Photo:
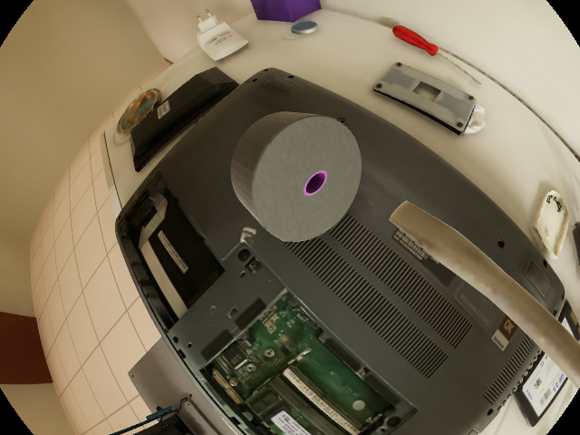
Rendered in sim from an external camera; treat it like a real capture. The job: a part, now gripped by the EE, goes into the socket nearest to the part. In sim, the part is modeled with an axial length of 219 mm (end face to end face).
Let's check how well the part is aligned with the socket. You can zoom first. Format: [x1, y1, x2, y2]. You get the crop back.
[270, 80, 490, 300]
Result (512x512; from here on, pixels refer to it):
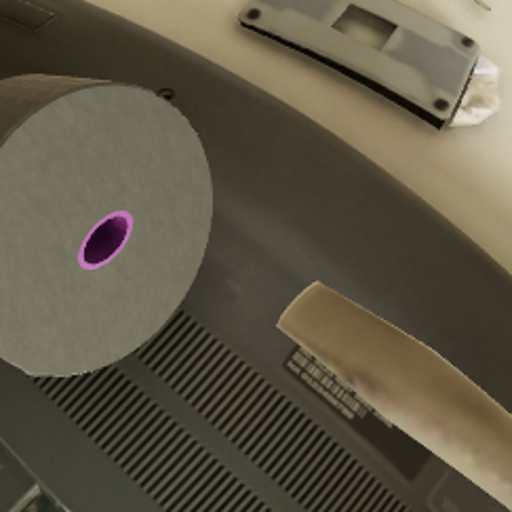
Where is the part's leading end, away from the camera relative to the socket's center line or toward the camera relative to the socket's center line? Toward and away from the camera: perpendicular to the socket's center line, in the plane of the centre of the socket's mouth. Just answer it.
Away
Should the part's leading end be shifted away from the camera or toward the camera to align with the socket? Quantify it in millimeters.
Toward, 1.2 mm
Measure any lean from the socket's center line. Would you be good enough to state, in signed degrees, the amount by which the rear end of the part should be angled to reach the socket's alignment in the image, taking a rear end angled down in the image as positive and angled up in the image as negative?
-5°
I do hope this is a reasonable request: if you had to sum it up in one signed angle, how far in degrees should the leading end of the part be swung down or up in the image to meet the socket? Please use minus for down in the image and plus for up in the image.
-5°
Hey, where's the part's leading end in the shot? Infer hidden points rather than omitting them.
(296, 303)
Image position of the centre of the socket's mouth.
(106, 240)
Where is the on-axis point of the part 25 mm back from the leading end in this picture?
(474, 430)
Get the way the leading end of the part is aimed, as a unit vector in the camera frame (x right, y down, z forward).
[-0.47, -0.50, 0.73]
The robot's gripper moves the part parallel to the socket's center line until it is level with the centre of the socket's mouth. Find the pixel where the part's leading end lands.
(122, 218)
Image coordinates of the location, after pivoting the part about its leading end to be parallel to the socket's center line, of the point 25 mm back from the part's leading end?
(486, 410)
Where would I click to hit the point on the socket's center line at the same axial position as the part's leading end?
(275, 332)
